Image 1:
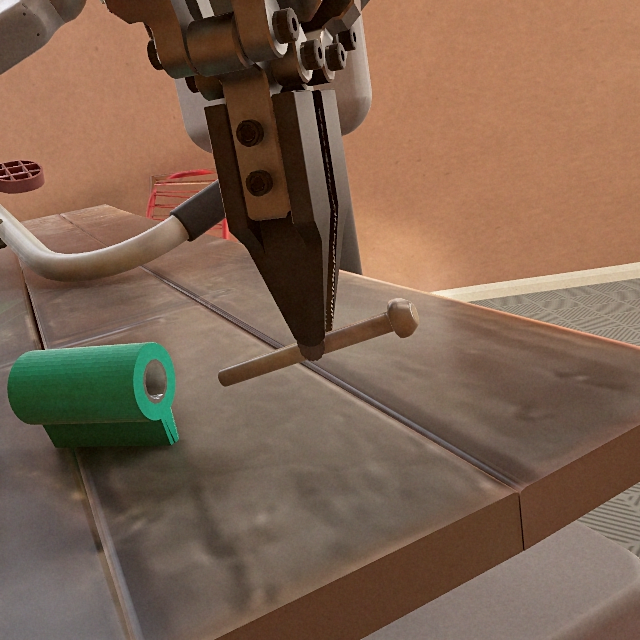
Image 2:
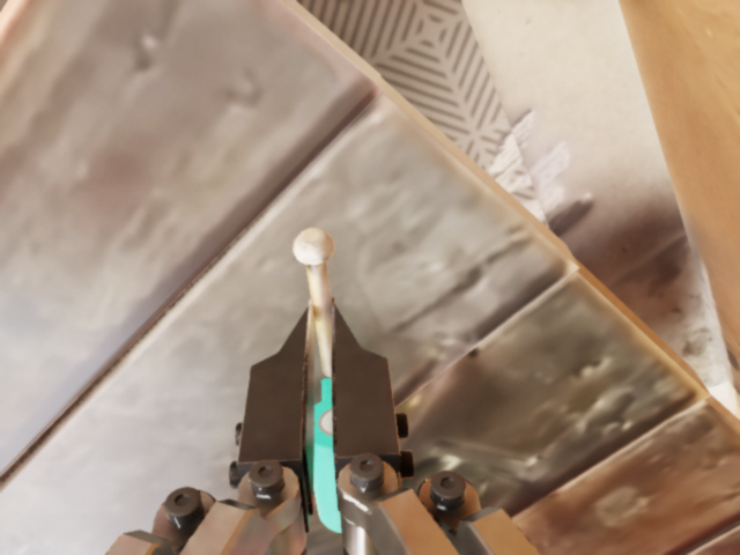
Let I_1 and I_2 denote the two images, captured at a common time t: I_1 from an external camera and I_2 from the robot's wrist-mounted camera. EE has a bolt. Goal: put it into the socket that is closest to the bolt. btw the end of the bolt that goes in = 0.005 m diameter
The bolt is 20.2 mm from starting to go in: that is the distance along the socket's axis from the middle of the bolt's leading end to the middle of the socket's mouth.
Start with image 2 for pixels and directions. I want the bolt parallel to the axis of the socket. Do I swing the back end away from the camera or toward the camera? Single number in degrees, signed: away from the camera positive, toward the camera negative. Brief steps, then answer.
If it were straight, the bolt would be seen about 49° from end-on
It's seen about 34° from end-on
Its back end leans 49 - 34 = 15° toward the camera, so its leading end points away from the camera
Answer: +15
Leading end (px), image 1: (222, 378)
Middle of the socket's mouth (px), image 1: (155, 381)
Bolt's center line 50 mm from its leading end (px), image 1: (397, 319)
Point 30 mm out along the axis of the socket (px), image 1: (257, 376)
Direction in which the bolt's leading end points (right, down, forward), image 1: [-0.87, 0.31, 0.38]
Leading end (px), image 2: (331, 370)
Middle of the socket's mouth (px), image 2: (337, 421)
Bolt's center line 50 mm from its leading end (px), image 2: (314, 249)
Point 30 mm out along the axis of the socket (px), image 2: (326, 344)
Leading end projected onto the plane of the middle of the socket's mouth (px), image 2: (338, 421)
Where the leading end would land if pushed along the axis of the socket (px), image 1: (155, 381)
